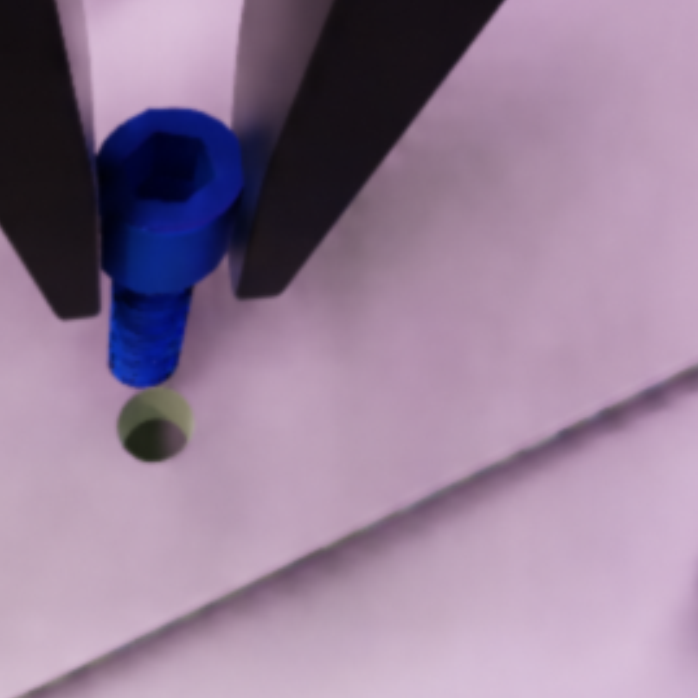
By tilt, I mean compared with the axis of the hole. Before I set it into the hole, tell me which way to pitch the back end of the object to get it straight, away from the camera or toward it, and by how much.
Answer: Toward the camera by 14°
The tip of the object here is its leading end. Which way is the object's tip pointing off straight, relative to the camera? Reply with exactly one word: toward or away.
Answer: toward
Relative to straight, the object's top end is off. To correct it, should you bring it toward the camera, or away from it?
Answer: toward
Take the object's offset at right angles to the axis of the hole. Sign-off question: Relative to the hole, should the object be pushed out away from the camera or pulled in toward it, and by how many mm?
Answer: In toward the camera, 7 mm
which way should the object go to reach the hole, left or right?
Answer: right
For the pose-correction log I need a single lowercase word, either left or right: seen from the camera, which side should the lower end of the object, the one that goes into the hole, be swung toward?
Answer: right
